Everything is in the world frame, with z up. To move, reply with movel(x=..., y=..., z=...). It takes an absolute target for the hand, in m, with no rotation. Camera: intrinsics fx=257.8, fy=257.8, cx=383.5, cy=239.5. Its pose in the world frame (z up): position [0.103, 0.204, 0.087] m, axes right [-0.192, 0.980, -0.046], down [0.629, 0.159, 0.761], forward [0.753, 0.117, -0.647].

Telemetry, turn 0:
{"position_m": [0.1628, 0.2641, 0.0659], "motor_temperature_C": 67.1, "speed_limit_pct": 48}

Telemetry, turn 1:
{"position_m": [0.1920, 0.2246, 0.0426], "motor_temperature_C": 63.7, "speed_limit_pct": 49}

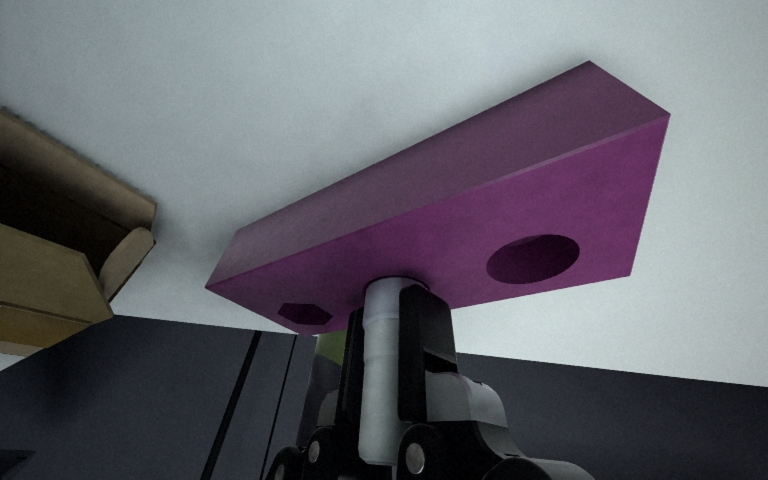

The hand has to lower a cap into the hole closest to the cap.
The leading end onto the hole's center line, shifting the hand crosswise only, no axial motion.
movel(x=0.1965, y=0.2251, z=0.0426)
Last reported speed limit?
49%
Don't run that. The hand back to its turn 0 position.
movel(x=0.1628, y=0.2641, z=0.0659)
